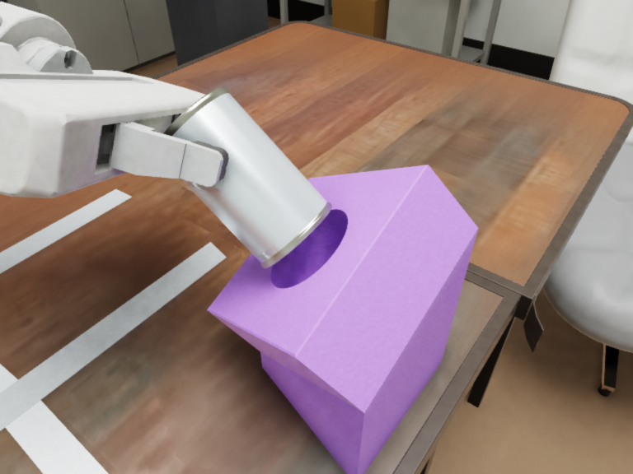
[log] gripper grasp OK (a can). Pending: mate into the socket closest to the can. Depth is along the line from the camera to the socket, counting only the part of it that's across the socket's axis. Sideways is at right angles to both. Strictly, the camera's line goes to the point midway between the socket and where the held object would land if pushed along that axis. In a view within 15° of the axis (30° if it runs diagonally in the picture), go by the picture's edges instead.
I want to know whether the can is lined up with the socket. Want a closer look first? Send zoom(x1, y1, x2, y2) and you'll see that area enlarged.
zoom(130, 100, 400, 370)
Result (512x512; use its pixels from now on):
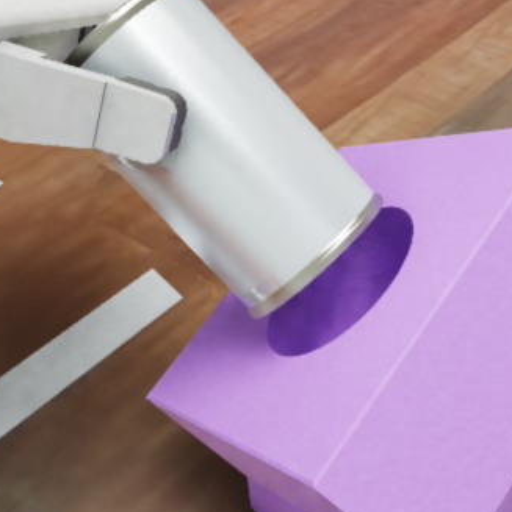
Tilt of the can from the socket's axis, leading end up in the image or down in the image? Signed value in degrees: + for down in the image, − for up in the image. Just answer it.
3
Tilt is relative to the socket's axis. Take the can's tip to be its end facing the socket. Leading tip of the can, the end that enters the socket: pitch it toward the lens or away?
Away
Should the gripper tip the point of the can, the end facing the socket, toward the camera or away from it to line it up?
Away from it
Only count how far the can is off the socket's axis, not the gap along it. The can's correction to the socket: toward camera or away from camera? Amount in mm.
Toward camera, 2.6 mm.
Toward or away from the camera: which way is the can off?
Away from the camera
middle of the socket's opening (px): (337, 278)
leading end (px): (319, 258)
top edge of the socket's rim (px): (404, 209)
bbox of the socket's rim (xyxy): [267, 206, 413, 356]
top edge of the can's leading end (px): (384, 199)
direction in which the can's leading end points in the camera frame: [0.67, 0.73, 0.15]
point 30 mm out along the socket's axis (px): (270, 214)
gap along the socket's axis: 7.9 mm
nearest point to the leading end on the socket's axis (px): (320, 262)
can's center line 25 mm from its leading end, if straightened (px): (262, 204)
